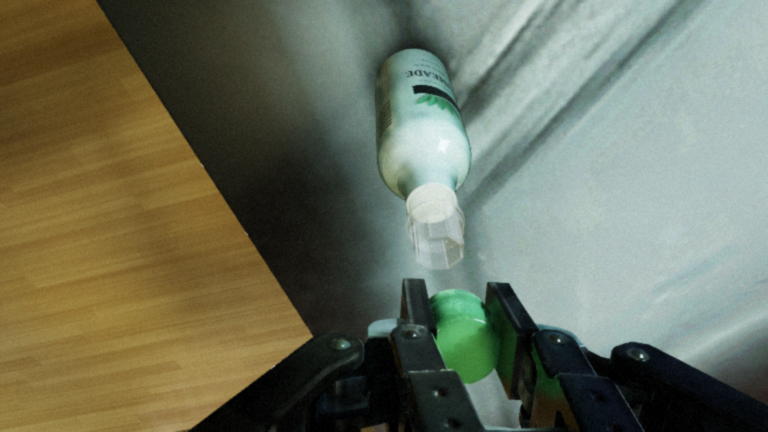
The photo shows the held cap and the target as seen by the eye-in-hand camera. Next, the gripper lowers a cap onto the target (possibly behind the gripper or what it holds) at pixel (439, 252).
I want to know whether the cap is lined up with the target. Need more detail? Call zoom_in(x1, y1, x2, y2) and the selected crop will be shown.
zoom_in(340, 220, 540, 420)
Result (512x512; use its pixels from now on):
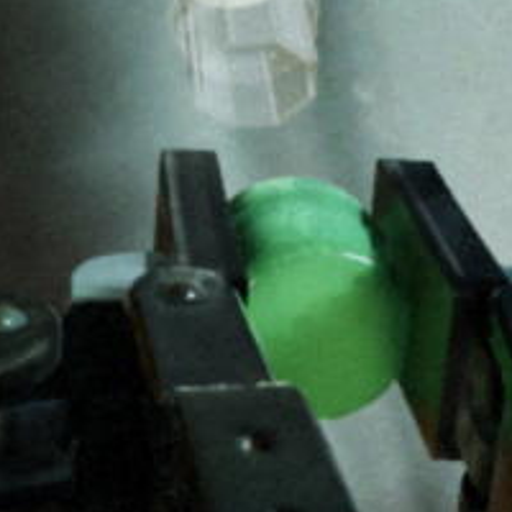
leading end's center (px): [288, 261]
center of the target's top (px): [254, 83]
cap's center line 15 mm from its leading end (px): [309, 318]
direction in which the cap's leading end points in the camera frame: [-0.04, -0.27, 0.96]
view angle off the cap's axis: 29°
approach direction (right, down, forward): [-0.03, -0.64, 0.77]
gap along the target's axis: 34.3 mm
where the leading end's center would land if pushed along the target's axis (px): [258, 84]
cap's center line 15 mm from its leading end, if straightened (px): [304, 356]
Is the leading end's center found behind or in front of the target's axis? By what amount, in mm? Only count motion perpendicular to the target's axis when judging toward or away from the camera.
behind, 0.2 mm
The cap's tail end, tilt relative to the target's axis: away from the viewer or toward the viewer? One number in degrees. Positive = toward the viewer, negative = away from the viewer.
24
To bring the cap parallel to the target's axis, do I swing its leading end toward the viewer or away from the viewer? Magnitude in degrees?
toward, 24°
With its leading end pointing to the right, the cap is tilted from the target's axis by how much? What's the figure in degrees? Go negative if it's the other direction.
-5
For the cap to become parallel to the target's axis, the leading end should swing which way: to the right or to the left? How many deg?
right, 5°
